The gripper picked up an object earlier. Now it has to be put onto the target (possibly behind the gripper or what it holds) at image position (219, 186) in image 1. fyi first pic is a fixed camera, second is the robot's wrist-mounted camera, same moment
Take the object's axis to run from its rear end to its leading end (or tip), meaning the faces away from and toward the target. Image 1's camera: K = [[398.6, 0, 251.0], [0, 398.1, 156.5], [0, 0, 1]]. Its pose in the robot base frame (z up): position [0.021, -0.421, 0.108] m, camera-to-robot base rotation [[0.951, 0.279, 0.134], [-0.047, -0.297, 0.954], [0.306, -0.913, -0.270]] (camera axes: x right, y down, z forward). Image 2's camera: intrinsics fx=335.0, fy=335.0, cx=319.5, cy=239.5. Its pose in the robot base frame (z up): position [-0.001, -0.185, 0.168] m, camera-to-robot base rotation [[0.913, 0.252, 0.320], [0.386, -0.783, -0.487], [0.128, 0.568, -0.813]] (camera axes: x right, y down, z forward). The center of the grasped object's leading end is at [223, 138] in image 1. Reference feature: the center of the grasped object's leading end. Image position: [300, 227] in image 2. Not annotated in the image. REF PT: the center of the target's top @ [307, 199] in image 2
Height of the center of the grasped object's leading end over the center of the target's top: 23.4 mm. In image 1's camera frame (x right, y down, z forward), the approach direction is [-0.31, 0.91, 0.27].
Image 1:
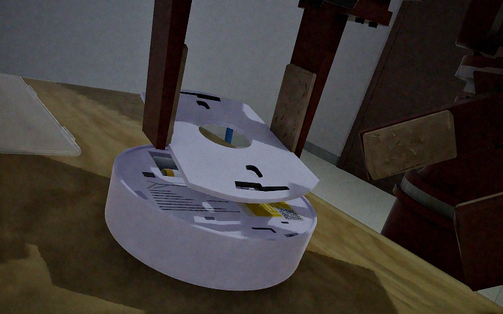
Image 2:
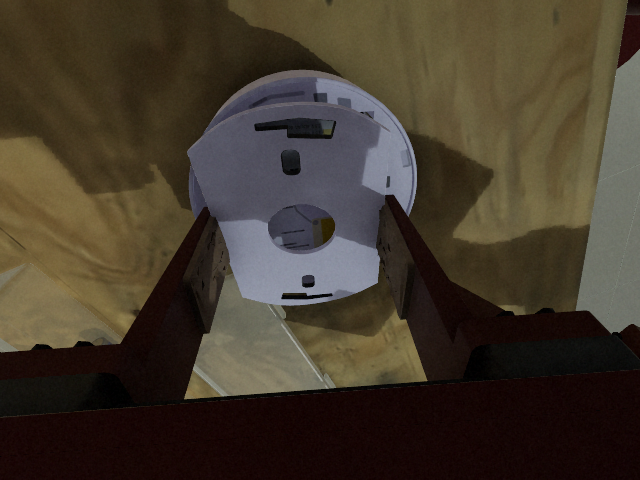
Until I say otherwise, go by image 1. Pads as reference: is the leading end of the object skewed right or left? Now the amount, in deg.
Can't tell exactly from this view: somewhere between 17° left and 32° right. A closer look or another angle would help.
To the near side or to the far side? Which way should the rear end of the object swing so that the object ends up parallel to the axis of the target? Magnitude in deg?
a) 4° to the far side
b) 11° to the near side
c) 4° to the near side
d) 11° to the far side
d
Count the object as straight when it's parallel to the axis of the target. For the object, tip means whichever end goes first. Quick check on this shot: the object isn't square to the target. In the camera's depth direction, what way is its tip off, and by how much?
Away from the camera, 11°
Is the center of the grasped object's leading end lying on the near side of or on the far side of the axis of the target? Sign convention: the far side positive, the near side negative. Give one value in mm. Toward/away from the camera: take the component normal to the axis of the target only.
-1.5
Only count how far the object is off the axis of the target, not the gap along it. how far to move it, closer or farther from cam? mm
farther, 1.5 mm
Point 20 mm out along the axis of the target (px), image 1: [231, 147]
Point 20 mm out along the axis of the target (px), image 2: [312, 223]
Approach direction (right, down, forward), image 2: [-0.13, -0.57, 0.81]
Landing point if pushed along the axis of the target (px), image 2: [296, 198]
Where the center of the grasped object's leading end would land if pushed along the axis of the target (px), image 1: [209, 184]
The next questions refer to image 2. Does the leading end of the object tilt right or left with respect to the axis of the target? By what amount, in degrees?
5° right
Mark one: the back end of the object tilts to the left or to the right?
left
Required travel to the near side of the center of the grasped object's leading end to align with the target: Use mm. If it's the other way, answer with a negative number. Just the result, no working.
-1.3
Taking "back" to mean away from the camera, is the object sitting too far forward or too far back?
too far forward
